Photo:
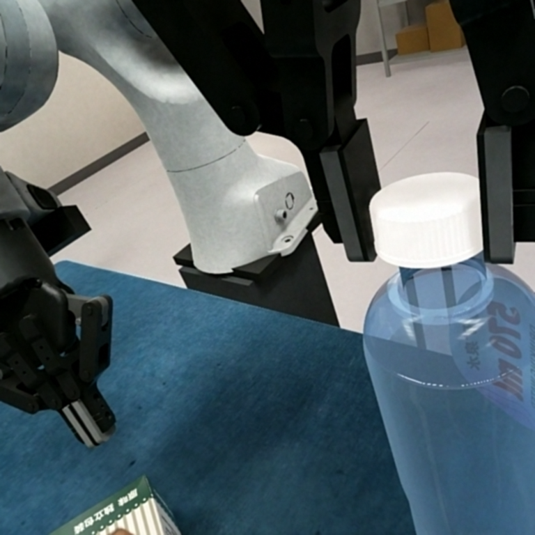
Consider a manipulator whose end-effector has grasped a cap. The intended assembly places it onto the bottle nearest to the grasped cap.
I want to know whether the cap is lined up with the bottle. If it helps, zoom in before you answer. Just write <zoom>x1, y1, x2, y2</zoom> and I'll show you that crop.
<zoom>295, 120, 535, 360</zoom>
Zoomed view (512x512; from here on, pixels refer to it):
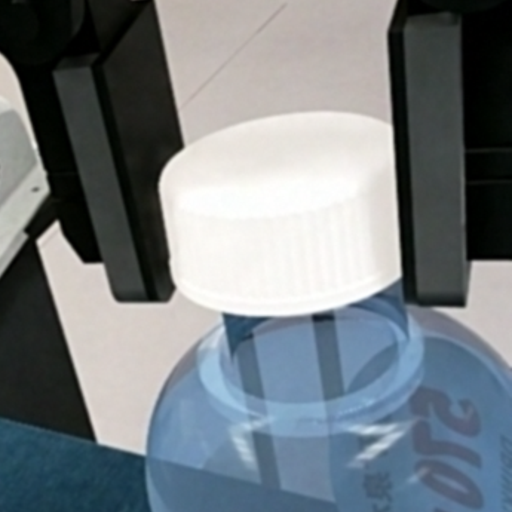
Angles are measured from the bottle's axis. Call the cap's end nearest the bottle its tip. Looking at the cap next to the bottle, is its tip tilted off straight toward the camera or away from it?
Its tip is tilted off toward the camera.
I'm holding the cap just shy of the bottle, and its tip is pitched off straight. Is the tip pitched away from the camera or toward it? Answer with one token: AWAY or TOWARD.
TOWARD
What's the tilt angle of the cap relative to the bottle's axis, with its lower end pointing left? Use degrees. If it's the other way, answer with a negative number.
1
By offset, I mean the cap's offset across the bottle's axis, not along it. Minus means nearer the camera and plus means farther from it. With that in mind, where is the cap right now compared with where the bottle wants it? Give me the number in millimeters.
-2.1 mm
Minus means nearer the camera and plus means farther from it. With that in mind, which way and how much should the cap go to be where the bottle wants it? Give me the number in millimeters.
+2.1 mm
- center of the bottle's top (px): (305, 346)
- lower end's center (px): (290, 255)
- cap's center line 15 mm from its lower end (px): (277, 154)
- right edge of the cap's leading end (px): (417, 238)
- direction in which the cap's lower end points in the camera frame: [0.27, 0.85, 0.45]
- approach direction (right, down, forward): [0.30, 0.80, 0.52]
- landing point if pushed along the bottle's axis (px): (305, 355)
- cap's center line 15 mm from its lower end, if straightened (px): (275, 159)
